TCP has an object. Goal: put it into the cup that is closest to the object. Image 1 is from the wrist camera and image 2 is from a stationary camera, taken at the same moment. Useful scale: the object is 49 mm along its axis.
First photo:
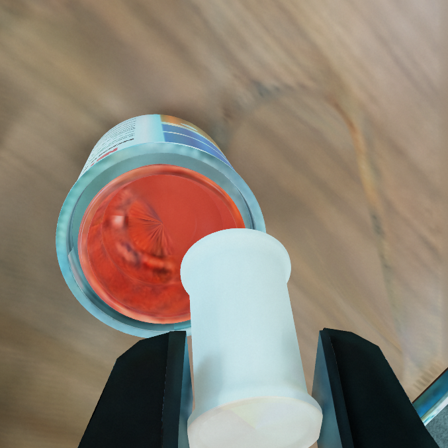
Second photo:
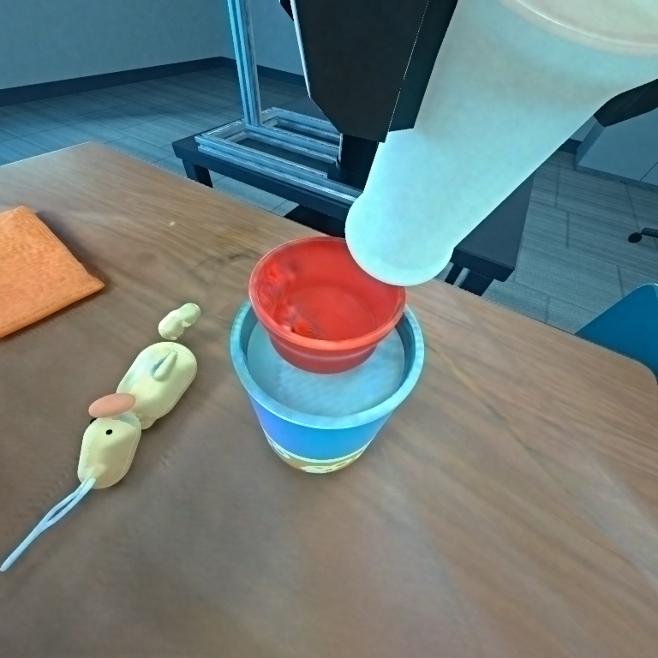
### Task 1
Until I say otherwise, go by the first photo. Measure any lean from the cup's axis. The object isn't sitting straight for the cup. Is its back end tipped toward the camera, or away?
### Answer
Away

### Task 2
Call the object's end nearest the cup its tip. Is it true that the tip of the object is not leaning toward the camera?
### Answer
No

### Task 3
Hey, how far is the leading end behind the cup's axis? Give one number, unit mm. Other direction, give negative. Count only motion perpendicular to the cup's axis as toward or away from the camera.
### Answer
+4.3

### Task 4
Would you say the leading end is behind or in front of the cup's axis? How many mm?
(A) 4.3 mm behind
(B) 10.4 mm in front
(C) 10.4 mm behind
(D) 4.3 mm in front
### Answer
A

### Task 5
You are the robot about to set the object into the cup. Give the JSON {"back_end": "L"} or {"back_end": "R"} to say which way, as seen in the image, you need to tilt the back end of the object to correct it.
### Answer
{"back_end": "R"}

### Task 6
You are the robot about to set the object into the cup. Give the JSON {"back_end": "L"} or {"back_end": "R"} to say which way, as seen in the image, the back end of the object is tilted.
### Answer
{"back_end": "L"}

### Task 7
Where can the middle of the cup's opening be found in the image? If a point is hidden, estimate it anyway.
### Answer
[165, 250]

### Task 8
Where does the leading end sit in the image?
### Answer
[235, 268]

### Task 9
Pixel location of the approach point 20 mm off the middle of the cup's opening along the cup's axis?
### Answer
[168, 276]

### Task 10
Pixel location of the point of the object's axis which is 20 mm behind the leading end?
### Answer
[242, 326]

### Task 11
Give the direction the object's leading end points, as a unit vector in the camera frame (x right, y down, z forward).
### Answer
[-0.13, -0.74, 0.67]

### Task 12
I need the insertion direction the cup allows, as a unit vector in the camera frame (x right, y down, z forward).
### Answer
[-0.21, -0.40, 0.89]

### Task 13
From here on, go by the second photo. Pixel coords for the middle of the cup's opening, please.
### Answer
[328, 281]

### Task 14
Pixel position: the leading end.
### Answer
[398, 235]

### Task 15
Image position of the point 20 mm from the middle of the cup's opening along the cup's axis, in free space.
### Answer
[334, 220]

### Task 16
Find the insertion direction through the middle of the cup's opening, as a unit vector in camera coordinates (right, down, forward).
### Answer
[-0.07, 0.60, 0.80]

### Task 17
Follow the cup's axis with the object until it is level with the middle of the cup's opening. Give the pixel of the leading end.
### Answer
[385, 277]

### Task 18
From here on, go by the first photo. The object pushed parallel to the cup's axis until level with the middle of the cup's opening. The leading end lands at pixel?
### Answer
[228, 249]

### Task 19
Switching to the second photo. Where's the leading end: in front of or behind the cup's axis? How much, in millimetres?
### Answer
6.5 mm behind

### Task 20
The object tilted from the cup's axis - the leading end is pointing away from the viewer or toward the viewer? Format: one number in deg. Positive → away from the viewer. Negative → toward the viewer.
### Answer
+23

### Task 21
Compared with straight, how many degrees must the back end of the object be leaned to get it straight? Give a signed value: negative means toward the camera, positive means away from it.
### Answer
+23°
